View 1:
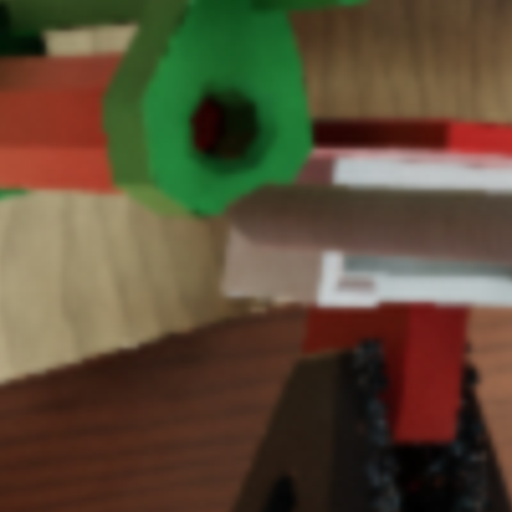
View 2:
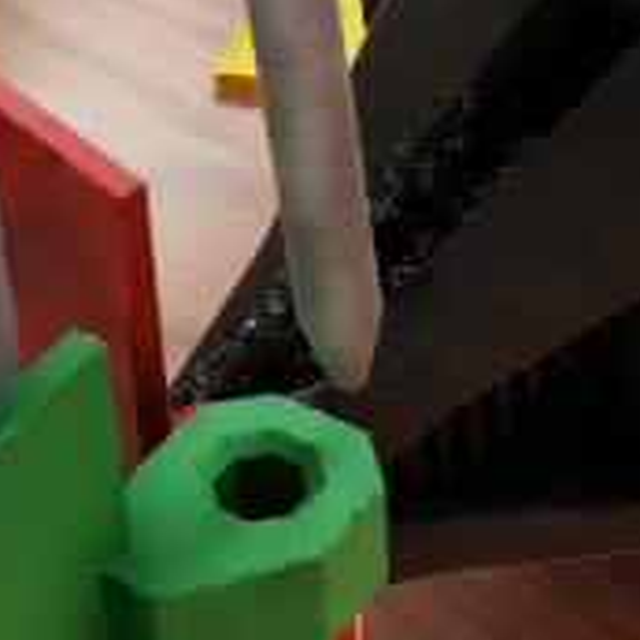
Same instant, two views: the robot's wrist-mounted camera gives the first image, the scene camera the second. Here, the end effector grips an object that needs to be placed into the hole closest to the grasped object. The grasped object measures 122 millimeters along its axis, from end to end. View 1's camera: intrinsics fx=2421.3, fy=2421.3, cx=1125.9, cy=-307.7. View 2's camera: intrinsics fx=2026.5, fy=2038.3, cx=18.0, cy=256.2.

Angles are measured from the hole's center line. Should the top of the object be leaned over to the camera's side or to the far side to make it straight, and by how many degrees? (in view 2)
To the camera's side, 7 degrees.

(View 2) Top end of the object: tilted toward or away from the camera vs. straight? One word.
away

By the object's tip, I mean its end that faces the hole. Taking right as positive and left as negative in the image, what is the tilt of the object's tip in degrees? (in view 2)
5°

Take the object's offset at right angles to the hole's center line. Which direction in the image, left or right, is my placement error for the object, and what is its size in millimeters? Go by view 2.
Right, 6.8 mm

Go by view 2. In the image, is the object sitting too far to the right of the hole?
Yes

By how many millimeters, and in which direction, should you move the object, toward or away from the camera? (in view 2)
4.7 mm toward the camera

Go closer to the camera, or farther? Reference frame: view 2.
Closer.

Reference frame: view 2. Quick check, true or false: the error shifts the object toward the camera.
False
